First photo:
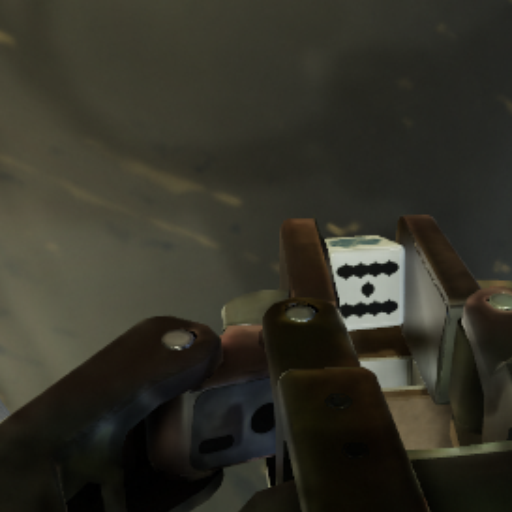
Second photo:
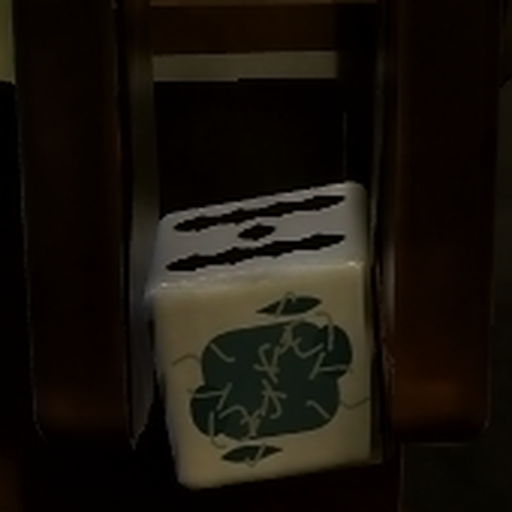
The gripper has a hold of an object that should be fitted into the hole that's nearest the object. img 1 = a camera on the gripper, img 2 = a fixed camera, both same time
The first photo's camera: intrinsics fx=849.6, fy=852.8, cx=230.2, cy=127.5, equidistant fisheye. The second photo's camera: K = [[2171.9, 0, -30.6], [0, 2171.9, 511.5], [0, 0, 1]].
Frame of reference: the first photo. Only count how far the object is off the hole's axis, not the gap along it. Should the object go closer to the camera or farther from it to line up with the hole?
Closer

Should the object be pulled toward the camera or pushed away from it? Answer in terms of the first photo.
pulled

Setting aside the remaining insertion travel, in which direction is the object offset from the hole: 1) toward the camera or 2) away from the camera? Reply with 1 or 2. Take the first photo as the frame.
2

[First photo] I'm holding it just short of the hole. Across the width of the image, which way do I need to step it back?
To the right.
